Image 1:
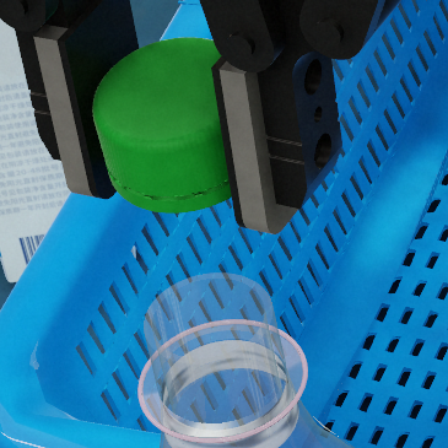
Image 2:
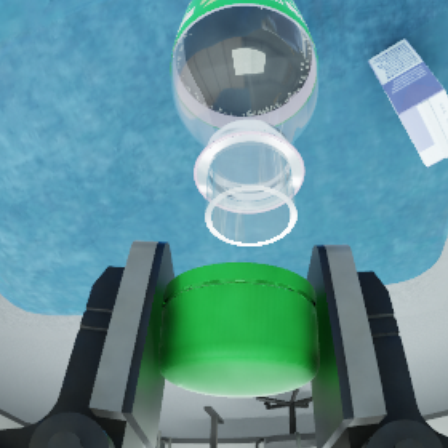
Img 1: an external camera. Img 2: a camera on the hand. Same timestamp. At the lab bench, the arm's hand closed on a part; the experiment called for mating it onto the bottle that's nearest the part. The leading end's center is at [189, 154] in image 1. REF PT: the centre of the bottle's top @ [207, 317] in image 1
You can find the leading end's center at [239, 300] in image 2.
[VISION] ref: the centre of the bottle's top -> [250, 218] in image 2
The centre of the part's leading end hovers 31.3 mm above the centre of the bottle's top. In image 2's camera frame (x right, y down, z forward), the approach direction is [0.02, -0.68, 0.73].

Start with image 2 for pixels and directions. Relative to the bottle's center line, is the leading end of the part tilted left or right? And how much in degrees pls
right, 0.9°
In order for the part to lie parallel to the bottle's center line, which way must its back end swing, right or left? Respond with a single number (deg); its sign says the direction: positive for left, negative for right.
-0.9
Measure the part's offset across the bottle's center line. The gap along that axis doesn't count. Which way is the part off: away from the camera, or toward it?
toward
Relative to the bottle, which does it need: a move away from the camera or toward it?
away
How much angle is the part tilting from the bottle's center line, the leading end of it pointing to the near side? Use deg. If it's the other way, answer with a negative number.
+3.2
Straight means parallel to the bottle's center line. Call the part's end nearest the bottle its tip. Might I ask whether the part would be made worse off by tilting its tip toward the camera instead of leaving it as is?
Yes
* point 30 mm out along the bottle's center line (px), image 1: [180, 200]
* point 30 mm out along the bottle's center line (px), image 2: [254, 318]
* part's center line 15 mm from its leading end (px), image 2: [238, 371]
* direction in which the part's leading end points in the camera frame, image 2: [0.03, -0.72, 0.69]
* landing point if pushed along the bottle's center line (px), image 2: [238, 191]
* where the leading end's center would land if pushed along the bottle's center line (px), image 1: [217, 277]
